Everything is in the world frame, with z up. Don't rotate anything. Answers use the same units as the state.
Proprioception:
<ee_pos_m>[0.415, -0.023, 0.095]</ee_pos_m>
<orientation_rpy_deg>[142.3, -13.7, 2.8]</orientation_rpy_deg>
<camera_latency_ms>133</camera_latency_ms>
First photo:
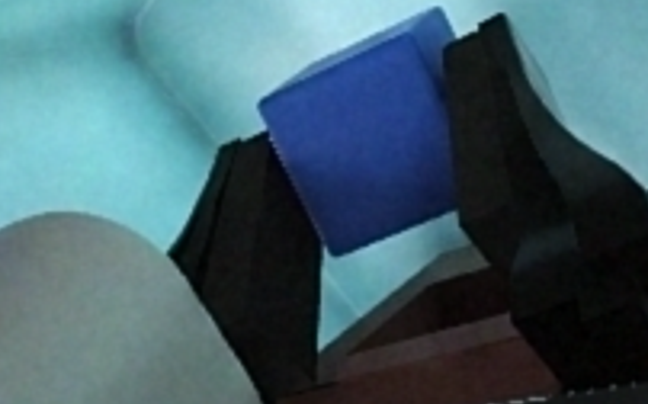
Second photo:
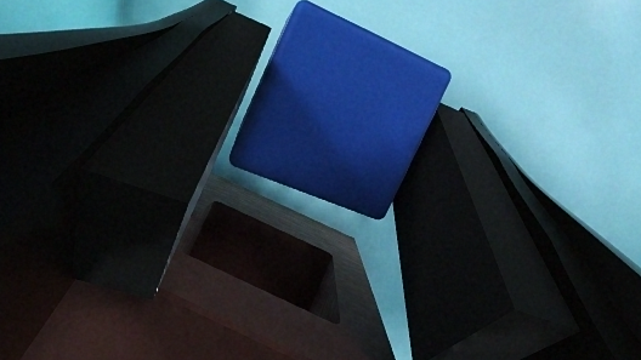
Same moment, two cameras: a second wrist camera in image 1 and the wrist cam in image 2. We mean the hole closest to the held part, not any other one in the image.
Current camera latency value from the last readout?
133 ms

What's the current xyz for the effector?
[0.415, -0.023, 0.095]
